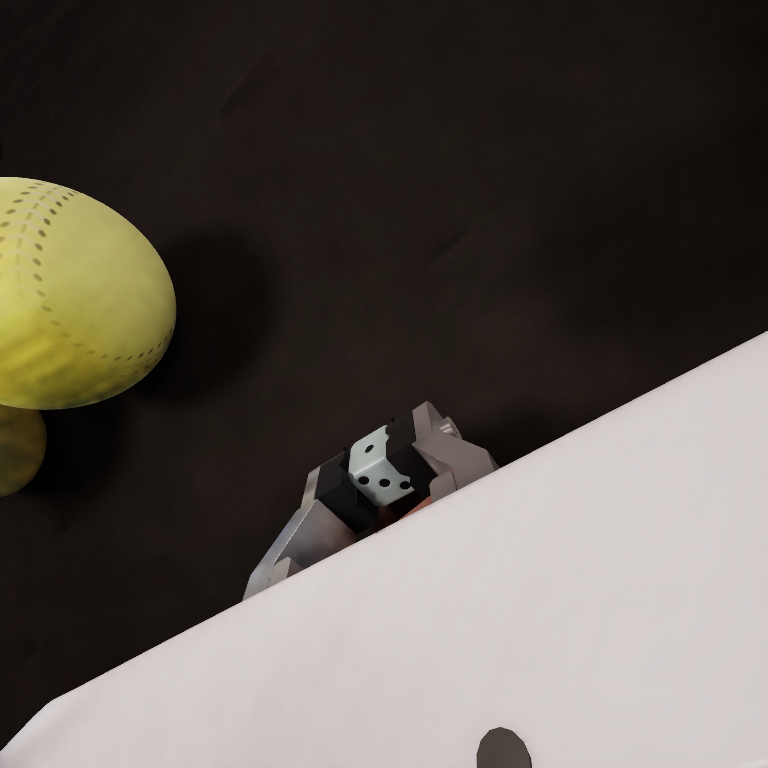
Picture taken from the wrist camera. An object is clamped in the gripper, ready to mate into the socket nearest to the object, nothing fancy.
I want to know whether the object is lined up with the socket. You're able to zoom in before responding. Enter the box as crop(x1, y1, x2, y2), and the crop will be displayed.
crop(330, 410, 500, 580)
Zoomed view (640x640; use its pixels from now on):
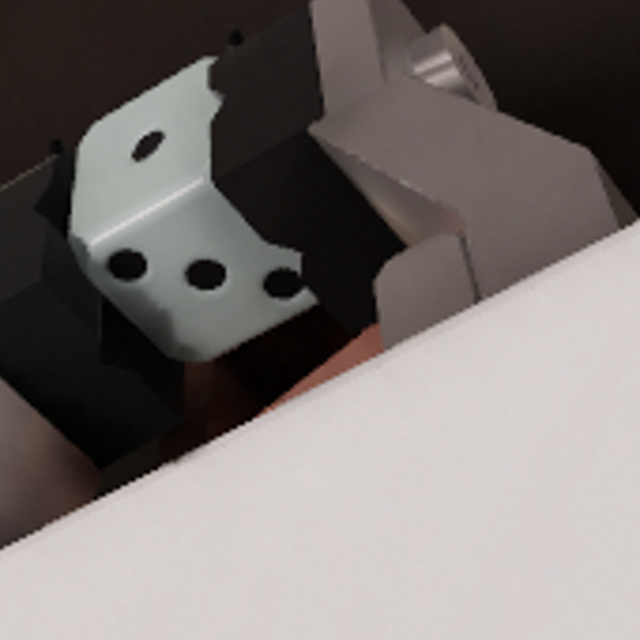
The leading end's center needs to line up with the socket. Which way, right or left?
left
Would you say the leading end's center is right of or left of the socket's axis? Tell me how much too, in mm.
right, 2.6 mm
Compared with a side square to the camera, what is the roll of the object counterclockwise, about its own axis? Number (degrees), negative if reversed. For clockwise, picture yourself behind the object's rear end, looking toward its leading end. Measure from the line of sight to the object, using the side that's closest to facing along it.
-26
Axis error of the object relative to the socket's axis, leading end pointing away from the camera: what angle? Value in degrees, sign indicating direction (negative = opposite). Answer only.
17
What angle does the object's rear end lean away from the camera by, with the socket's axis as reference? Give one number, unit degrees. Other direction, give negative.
-17
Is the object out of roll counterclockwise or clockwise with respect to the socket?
clockwise
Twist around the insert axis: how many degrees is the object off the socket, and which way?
9°, clockwise
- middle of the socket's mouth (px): (286,340)
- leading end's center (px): (261,268)
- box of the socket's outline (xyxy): [205, 237, 369, 456]
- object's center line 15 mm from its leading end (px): (152,150)
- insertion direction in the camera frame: [0.66, 0.74, 0.10]
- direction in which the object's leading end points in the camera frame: [0.58, 0.71, 0.39]
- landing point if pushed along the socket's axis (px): (308,318)
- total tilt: 17°
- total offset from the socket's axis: 2.6 mm
